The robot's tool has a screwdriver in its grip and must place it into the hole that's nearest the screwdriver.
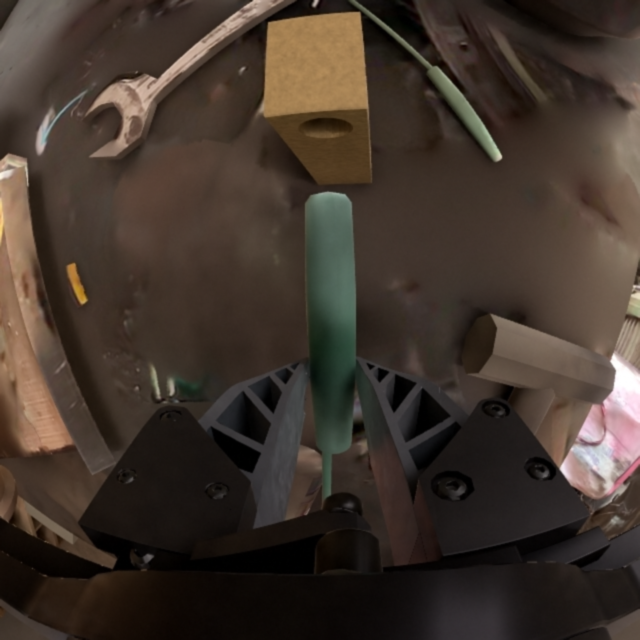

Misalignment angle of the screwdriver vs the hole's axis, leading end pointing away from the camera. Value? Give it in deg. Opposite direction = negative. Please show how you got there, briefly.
If it were straight, the screwdriver would be seen about 78° from end-on
It's seen about 87° from end-on
Its rear end leans 87 - 78 = 9° away from the camera, so its leading end points toward the camera
Final answer: -9
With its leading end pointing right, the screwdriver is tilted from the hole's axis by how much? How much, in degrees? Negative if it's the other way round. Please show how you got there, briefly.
Leading end at (327, 191)
50 mm back along its center line: (331, 345)
If it were straight, that would be at (329, 354)
The difference has a component of 1.6 px right
At about 3.09 px/mm, that's 1.6 / 3.09 = 0.5 mm
Its rear end leans asin(0.5 / 50) = 1° that way, so its leading end points left
Final answer: -1
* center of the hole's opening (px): (325, 128)
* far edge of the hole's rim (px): (325, 138)
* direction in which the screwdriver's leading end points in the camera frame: [-0.03, -0.94, -0.33]
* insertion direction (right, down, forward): [-0.01, -0.98, -0.18]
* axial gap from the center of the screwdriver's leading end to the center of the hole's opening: 20.6 mm
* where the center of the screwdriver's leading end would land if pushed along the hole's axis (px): (326, 129)
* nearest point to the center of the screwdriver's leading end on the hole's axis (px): (326, 191)
